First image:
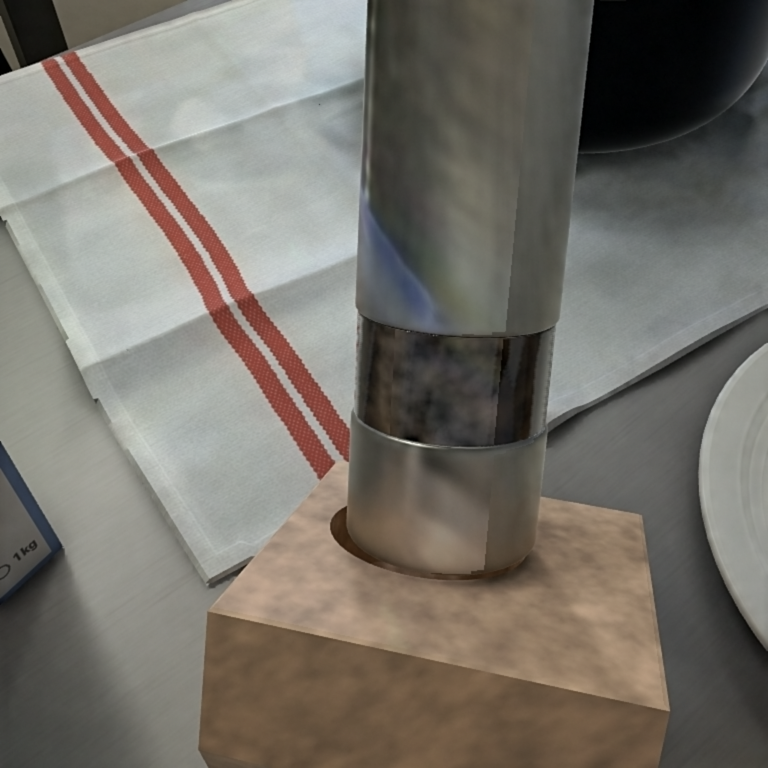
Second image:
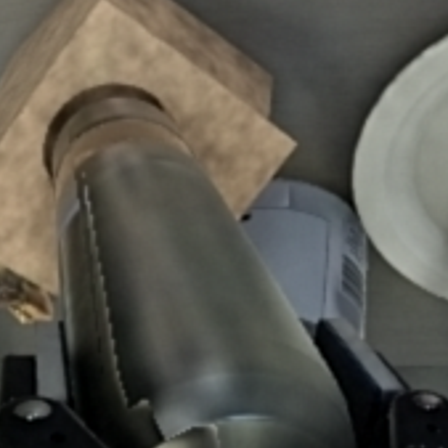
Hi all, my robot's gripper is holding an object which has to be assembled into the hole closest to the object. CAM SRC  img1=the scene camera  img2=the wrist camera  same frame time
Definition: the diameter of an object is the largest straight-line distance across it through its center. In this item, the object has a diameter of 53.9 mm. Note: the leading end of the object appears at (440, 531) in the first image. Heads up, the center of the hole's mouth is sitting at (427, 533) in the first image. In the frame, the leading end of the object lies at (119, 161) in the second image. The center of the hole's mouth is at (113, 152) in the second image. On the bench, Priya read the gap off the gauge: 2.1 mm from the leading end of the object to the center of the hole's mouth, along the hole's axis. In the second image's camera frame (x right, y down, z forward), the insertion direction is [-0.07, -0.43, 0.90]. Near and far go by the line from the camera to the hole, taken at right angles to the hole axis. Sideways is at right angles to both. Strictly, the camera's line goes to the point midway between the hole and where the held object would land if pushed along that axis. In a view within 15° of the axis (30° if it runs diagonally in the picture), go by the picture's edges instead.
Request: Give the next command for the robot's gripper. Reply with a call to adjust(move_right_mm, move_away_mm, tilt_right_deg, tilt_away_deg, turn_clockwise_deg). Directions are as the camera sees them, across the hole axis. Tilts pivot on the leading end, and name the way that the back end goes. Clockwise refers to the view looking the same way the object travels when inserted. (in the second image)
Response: adjust(-0.1, -3.9, 4, 1, 0)
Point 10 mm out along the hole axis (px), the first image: (432, 501)
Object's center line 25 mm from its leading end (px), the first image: (446, 449)
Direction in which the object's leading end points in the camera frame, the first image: [-0.05, 0.95, 0.30]
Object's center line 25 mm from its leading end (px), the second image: (125, 180)
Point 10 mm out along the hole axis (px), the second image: (117, 159)
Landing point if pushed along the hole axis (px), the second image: (118, 160)
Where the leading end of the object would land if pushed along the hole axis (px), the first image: (439, 538)
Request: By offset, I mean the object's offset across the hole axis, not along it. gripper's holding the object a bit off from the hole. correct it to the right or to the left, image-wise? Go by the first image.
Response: to the left
